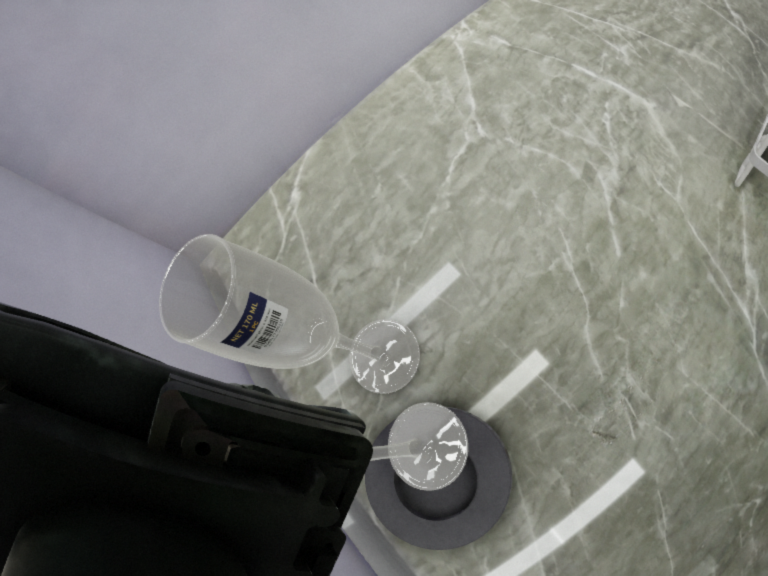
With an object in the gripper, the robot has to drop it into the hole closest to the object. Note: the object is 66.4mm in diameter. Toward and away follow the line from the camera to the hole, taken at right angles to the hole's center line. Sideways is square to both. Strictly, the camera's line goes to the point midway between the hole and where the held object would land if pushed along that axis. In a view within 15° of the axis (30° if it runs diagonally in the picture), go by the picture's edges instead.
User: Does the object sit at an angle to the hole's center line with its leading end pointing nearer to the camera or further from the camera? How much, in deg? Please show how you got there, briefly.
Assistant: Leading end at (427, 446)
50 mm back along its center line: (389, 451)
If it were straight, that would be at (405, 454)
The difference has a component of 13.5 px further from the camera
At about 1.5 px/mm, that's 13.5 / 1.5 = 9.0 mm
Its back end leans asin(9.0 / 50) = 10° that way, so its leading end points nearer to the camera
=> 10° nearer
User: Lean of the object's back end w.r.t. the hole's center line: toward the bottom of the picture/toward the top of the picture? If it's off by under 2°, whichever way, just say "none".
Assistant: Up
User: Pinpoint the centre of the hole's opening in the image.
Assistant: (434, 480)
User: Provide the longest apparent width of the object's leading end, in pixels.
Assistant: 88
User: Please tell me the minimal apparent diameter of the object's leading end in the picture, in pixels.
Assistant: 79
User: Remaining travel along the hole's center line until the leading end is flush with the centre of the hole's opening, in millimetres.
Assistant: Can't tell exactly at this size: probably 0 to 27 mm. A closer look would help.
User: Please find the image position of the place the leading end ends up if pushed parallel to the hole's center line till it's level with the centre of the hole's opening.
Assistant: (434, 443)
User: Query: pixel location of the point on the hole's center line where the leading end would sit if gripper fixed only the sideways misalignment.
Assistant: (427, 486)
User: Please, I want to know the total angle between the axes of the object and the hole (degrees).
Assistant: 13
